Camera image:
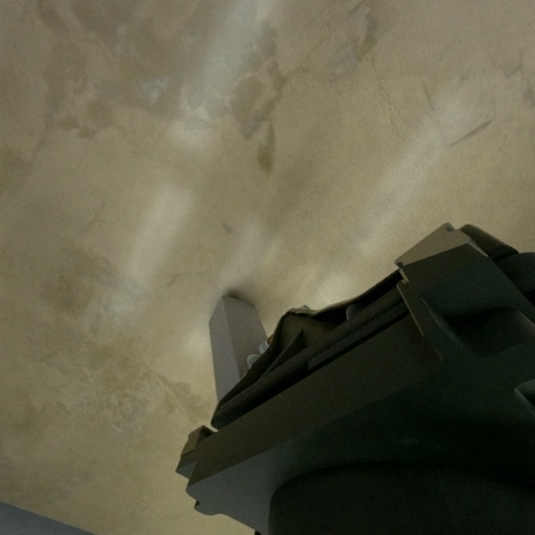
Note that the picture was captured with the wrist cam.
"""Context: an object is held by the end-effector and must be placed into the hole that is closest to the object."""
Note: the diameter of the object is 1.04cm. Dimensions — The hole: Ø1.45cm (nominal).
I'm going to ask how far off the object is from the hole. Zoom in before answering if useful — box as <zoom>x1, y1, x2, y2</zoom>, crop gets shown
<zoom>210, 310, 310, 410</zoom>
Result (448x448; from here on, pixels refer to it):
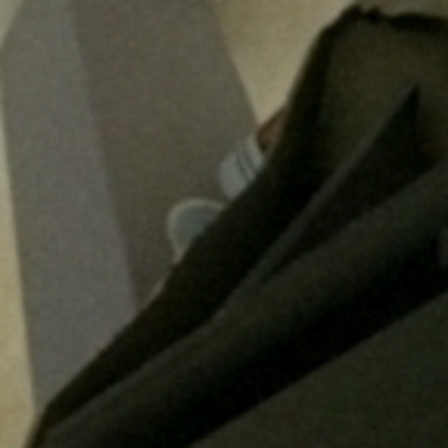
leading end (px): (243, 192)
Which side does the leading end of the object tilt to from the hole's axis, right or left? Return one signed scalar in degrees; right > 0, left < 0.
-14
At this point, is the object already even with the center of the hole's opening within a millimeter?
no
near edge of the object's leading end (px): (234, 209)
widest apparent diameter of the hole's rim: 104 px
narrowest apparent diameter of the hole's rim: 64 px
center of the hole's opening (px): (219, 243)
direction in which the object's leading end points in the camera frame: [-0.65, 0.71, 0.27]
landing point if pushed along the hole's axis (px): (229, 216)
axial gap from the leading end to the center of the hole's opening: 5 mm
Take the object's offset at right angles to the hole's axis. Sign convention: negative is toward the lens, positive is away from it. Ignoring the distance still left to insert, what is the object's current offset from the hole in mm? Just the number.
7
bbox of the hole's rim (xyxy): [173, 204, 265, 285]
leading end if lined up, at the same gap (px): (234, 219)
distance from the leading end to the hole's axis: 7 mm
